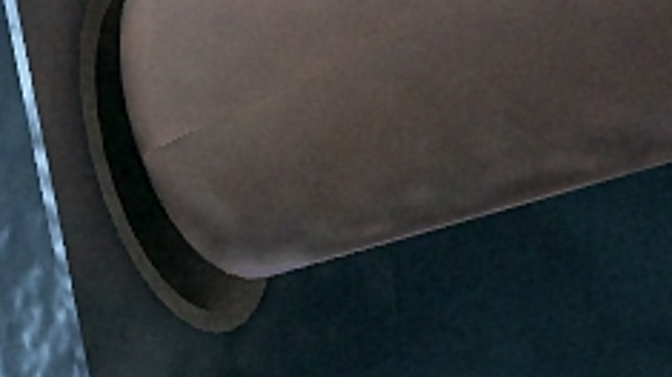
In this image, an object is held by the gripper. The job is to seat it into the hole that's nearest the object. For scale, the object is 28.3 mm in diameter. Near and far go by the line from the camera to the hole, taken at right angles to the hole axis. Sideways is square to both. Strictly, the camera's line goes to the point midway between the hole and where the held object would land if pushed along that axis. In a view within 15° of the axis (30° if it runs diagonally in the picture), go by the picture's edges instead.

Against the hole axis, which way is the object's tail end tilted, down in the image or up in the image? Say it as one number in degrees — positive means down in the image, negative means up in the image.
-1
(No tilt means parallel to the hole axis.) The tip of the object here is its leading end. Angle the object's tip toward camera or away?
toward
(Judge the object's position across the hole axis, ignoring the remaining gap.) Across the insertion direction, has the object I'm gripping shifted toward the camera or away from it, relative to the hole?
It has shifted toward the camera.
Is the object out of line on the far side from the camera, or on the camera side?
On the camera side, 0.9 mm.
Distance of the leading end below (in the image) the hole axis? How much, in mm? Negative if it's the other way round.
-1.8
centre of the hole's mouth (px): (192, 151)
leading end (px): (216, 118)
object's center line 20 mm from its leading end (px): (460, 7)
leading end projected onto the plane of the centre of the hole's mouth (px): (181, 133)
